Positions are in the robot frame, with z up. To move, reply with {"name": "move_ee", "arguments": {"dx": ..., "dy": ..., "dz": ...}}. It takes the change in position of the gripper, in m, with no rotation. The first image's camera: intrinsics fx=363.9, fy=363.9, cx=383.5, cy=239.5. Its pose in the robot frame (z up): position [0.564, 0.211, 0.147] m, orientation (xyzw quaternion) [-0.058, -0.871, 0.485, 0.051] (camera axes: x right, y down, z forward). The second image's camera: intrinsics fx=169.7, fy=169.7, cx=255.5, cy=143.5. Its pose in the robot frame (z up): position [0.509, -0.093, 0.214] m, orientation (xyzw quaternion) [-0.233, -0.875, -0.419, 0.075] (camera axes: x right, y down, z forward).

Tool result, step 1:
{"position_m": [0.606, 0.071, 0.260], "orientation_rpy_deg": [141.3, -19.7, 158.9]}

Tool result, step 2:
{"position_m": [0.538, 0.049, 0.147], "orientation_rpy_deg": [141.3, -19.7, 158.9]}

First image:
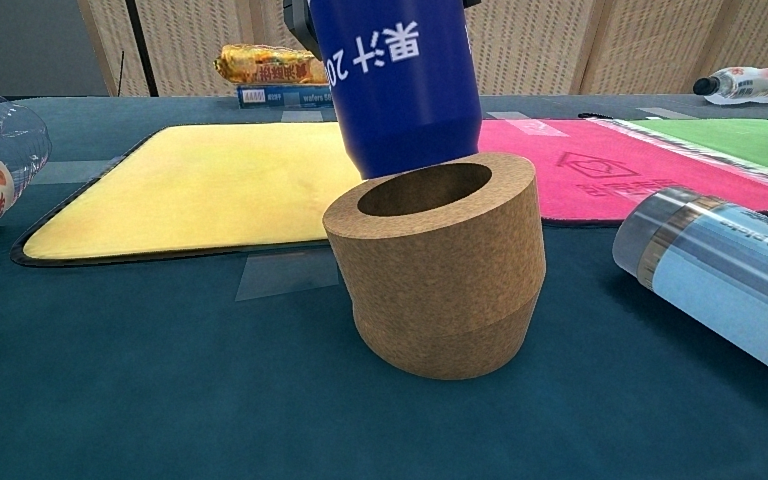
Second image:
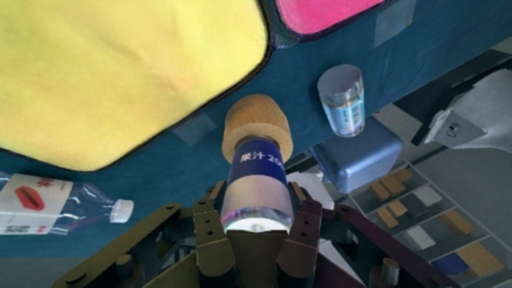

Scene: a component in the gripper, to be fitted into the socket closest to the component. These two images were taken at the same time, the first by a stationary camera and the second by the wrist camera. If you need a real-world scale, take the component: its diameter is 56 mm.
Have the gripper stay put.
{"name": "move_ee", "arguments": {"dx": 0.000, "dy": 0.000, "dz": 0.000}}
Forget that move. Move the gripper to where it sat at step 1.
{"name": "move_ee", "arguments": {"dx": 0.068, "dy": 0.022, "dz": 0.113}}
